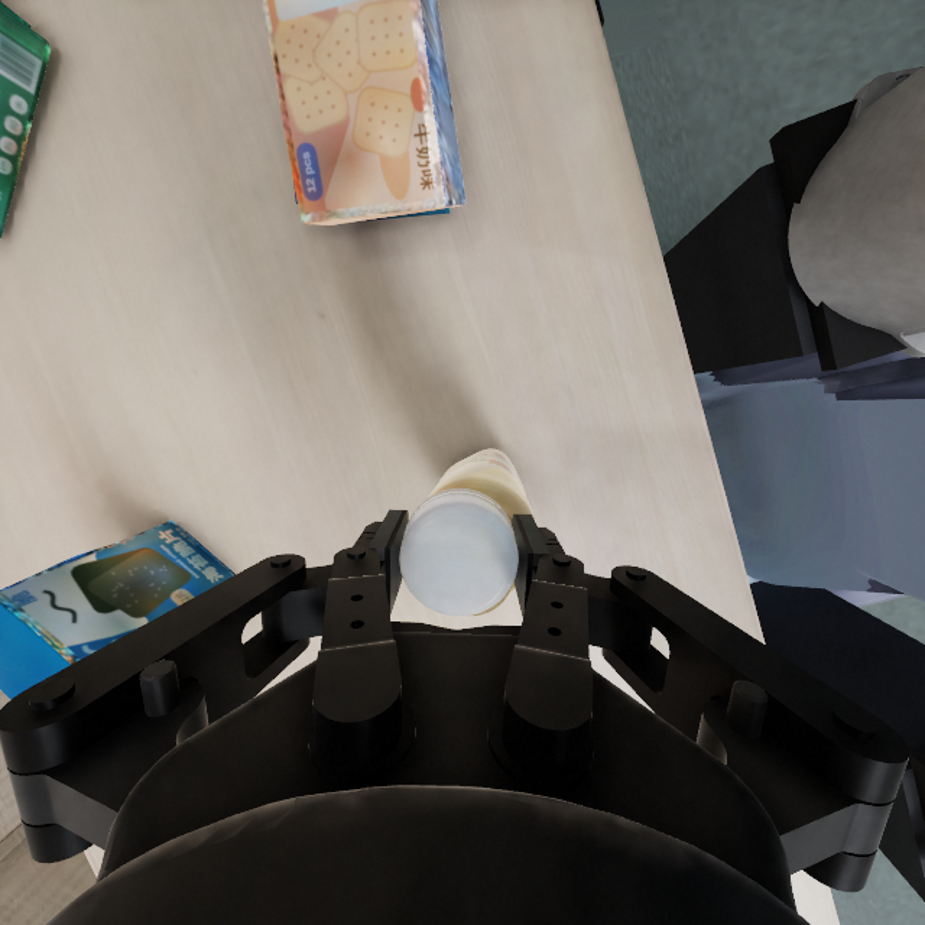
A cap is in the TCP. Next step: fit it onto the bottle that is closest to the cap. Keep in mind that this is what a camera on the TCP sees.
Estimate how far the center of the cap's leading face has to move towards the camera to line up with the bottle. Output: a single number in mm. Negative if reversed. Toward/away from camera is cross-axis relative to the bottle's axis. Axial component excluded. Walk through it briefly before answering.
Leading end at [459, 541], bottle at [468, 574]
Gap along the axis ≈ 8.1 mm
Pushed straight on, it lands at [461, 534]
Its miss has a component of 36.9 px nearer to the camera
Scale that way ≈ 2.41 px/mm
Offset = 36.9 / 2.41 = 15.3 mm
So: -15.3
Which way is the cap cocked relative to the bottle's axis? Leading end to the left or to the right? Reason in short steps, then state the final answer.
Leading end at [459, 541]
20 mm back along its center line: [458, 562]
If it were straight, that would be at [453, 561]
The difference has a component of 5.6 px to the right
At about 3.05 px/mm, that's 5.6 / 3.05 = 1.8 mm
Its tail end leans asin(1.8 / 20) = 5° that way, so its leading end points to the left
So: left
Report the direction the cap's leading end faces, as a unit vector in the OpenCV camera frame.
[0.00, -0.15, 0.99]
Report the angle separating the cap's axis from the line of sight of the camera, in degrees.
20
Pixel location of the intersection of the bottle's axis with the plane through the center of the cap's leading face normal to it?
[467, 583]
